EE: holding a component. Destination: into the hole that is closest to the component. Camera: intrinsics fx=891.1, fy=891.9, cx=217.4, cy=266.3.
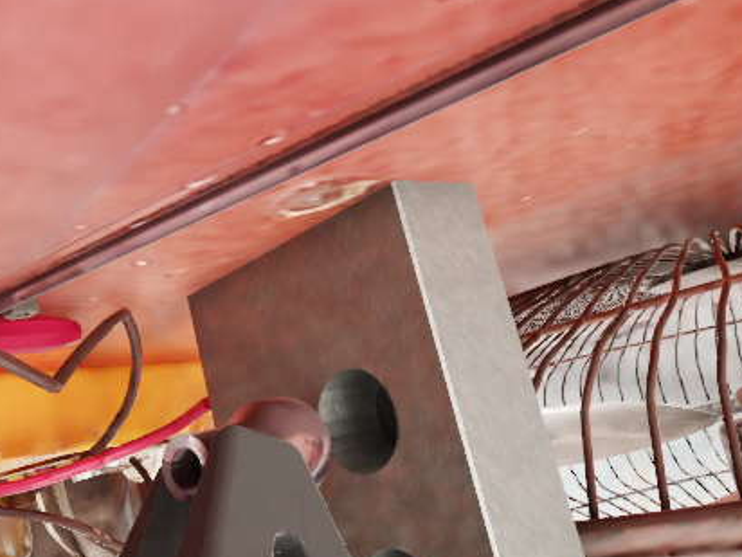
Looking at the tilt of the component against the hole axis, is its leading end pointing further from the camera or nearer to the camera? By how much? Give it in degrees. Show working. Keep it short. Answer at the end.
If it were straight, the component would be seen about 51° from end-on
It's seen about 40° from end-on
Its rear end leans 51 - 40 = 11° nearer to the camera, so its leading end points further from the camera
Answer: Further, 11°

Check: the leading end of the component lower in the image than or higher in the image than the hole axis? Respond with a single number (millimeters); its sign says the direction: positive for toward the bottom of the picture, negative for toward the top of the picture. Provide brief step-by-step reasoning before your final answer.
Leading end at x=296, y=445, hole at x=355, y=421
Gap along the axis ≈ 13.5 mm
Pushed straight in, it lands at x=357, y=433
Its miss has a component of 11.2 px toward the bottom of the picture
Scale that way ≈ 6.03 px/mm
Offset = 11.2 / 6.03 = 1.9 mm
Answer: 1.9

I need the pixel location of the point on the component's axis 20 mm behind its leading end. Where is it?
x=209, y=463

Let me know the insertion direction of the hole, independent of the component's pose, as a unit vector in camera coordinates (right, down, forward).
[0.81, -0.04, 0.58]

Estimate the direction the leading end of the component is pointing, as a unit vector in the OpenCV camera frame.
[0.69, 0.01, 0.72]
